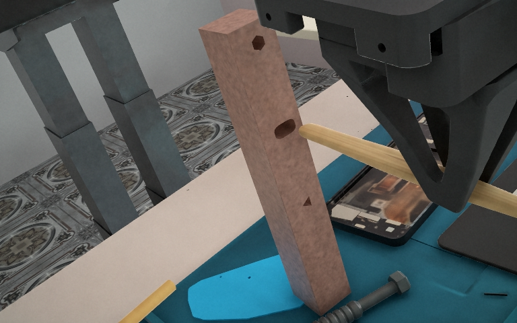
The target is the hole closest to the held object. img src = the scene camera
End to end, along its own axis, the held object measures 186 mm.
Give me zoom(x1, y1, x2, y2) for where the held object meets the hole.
zoom(230, 80, 340, 190)
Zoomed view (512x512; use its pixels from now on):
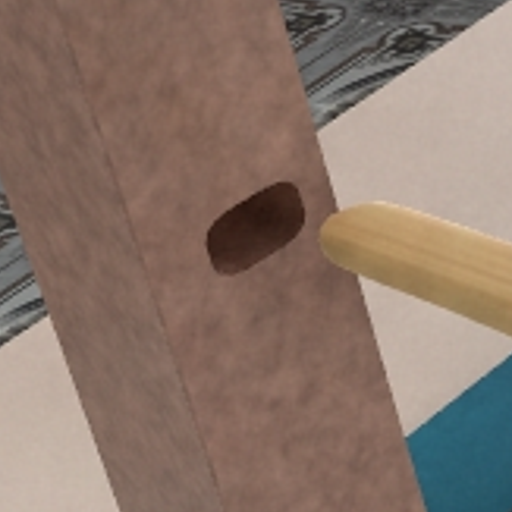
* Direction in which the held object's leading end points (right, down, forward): [-0.56, -0.27, 0.78]
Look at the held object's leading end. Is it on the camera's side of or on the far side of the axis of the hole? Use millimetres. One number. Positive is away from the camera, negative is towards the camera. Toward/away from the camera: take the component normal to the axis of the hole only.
4.9
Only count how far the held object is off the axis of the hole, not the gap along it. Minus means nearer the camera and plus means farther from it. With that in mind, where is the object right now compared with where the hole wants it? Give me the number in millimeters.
+4.9 mm
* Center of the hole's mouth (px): (256, 228)
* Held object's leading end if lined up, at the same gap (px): (291, 242)
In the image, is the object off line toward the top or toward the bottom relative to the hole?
Toward the top
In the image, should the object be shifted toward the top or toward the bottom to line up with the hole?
Toward the bottom
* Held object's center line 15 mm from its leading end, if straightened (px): (420, 255)
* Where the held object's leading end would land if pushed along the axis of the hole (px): (299, 210)
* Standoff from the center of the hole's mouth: 6.7 mm
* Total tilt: 1 deg
